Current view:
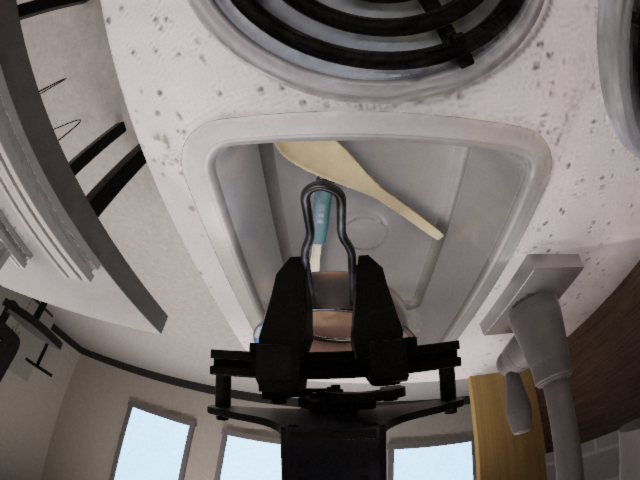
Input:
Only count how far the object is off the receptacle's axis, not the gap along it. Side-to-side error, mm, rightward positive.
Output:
-18.9 mm

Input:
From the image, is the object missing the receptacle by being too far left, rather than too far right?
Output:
Yes

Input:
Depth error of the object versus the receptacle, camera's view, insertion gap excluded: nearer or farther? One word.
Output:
nearer

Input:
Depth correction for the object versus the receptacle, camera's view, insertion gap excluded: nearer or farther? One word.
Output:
farther

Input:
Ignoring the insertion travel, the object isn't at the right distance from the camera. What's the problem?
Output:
It's too close to the camera.
